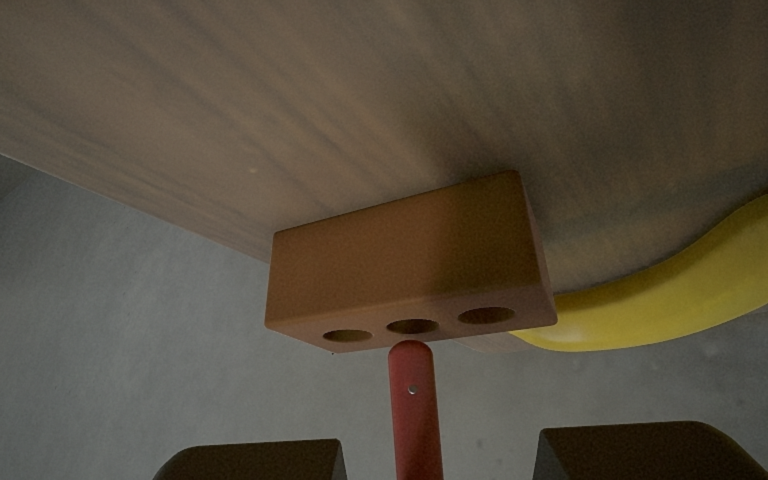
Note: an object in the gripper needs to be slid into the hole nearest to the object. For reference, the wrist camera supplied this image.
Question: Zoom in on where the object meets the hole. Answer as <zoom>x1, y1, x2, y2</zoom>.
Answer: <zoom>290, 250, 520, 480</zoom>
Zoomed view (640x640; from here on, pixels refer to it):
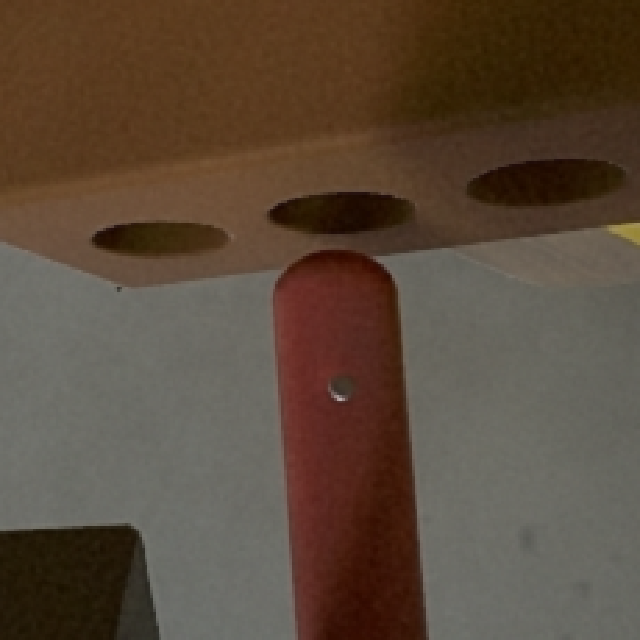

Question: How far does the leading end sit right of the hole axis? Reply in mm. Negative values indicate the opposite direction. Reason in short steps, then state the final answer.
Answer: Leading end at (331, 254), hole at (342, 213)
Gap along the axis ≈ 5.1 mm
Pushed straight in, it lands at (329, 217)
Its miss has a component of 12.9 px left
Scale that way ≈ 7.36 px/mm
Offset = 12.9 / 7.36 = 1.8 mm
=> -1.8

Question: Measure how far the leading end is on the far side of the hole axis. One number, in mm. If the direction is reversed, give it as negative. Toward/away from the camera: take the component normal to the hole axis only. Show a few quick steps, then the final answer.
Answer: Leading end at (331, 254), hole at (342, 213)
Gap along the axis ≈ 5.1 mm
Pushed straight in, it lands at (329, 217)
Its miss has a component of 3.2 px away from the camera
Scale that way ≈ 1.98 px/mm
Offset = 3.2 / 1.98 = 1.6 mm
=> 1.6
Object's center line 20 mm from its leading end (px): (343, 410)
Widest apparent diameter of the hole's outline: 147 px
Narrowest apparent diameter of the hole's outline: 40 px
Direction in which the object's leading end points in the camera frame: [-0.05, -0.88, 0.47]
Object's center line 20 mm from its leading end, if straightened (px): (341, 410)
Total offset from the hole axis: 2.4 mm
